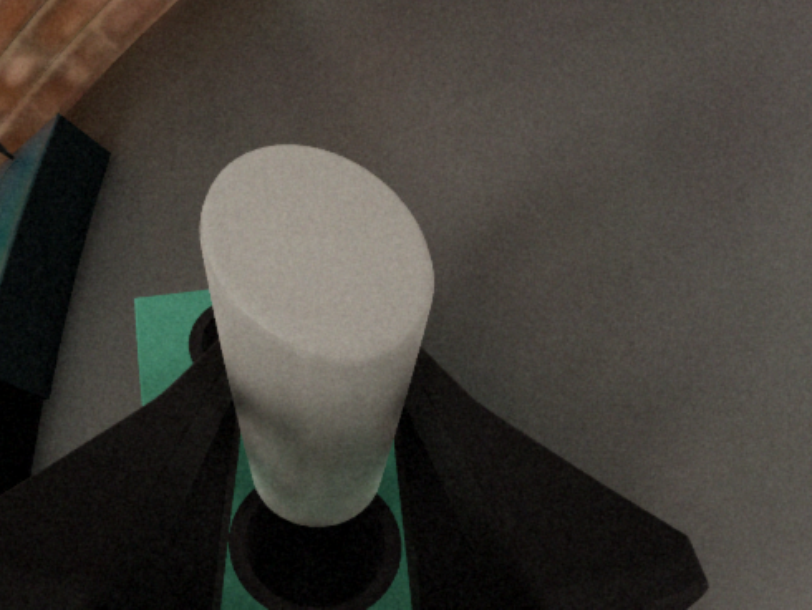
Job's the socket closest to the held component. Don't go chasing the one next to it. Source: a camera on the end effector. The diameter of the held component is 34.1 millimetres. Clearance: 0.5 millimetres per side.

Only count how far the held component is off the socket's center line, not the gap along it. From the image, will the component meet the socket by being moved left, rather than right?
No

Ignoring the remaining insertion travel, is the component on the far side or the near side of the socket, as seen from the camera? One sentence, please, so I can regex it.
It is on the far side.

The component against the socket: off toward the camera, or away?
away

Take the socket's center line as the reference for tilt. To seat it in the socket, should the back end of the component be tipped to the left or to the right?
right

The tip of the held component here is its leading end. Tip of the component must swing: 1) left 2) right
1

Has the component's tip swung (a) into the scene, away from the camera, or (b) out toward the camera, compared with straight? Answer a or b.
a
